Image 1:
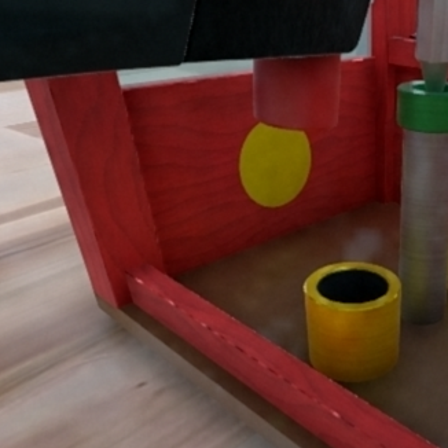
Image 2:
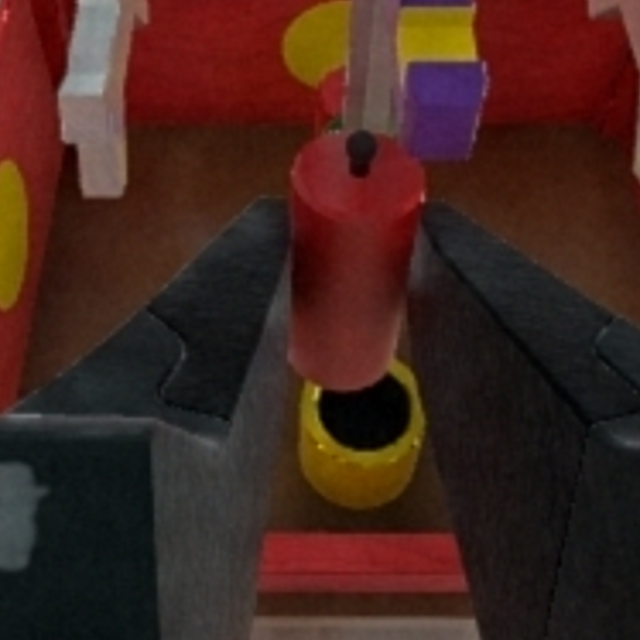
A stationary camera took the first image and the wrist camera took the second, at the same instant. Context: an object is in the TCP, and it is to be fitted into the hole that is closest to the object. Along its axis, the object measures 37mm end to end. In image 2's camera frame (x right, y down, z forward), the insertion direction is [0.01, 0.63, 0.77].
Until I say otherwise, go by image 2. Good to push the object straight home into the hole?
No. Swing the object's back end 6° toward the viewer, pivoting on its bottom. Shift the object 4 mm to the right and 8 mm away from the viewer. Then slide it straight in.
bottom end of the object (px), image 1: [296, 123]
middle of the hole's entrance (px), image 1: [352, 283]
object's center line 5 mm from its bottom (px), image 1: [296, 91]
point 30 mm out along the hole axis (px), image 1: [349, 135]
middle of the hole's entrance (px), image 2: [363, 405]
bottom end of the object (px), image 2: [339, 346]
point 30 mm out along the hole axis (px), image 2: [377, 306]
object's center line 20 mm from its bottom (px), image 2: [350, 244]
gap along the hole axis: 32 mm
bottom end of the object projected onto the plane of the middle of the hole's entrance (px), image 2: [330, 449]
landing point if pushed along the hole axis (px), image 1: [308, 287]
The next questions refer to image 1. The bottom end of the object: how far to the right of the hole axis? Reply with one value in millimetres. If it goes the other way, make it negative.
-9
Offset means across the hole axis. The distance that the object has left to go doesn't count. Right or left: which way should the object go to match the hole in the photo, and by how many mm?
Right, 9 mm
